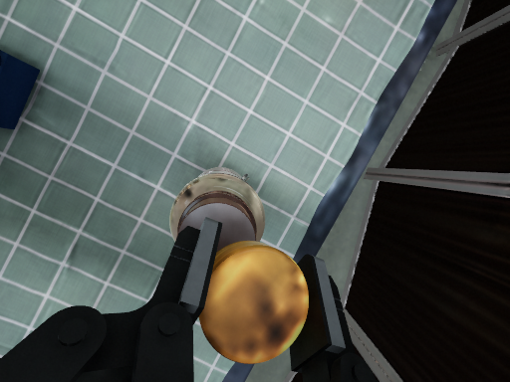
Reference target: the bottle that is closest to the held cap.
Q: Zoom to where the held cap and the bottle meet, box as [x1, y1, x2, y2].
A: [110, 112, 380, 382]
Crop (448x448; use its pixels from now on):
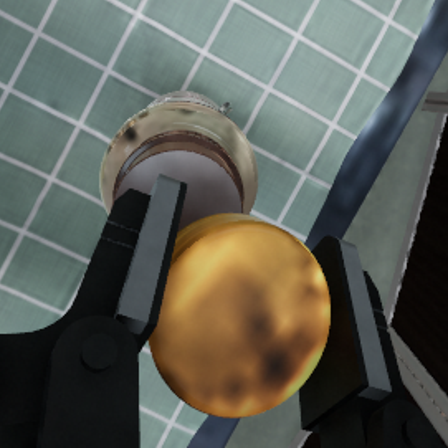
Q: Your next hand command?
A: Tilt the held cap's rear end 10° left and 11° away from the camera, pivoting on its leading end. Move the held cap 11.1 mm left and 17.0 mm toward the camera. Then push it straight on.
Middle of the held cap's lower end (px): (227, 297)
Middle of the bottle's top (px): (178, 214)
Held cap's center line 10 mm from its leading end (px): (238, 309)
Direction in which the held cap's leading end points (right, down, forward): [-0.27, 0.09, 0.96]
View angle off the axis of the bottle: 17°
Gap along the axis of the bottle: 13.5 mm
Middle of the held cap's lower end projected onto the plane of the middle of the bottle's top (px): (223, 272)
